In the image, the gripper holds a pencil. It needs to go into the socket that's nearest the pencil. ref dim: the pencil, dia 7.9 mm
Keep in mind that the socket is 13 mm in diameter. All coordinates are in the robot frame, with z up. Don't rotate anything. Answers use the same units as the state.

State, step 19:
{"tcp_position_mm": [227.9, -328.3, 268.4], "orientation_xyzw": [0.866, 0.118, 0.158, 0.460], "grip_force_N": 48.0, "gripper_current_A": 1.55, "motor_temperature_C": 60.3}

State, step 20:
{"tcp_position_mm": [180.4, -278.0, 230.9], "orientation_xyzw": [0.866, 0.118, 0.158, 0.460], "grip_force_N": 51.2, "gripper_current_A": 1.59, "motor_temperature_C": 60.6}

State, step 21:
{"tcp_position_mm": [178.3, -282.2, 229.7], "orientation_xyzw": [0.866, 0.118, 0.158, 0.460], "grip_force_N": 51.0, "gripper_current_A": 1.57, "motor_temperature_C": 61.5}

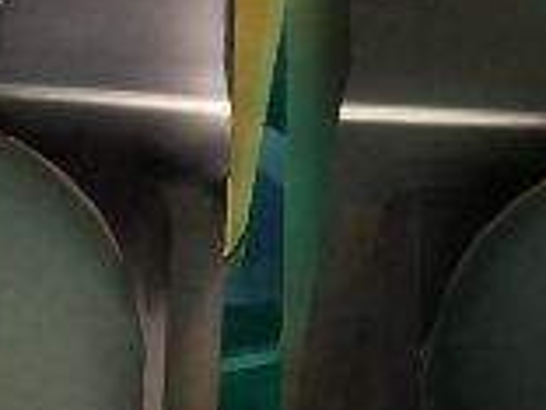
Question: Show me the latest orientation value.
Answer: [0.866, 0.118, 0.158, 0.460]
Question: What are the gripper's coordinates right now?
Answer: [178.3, -282.2, 229.7]
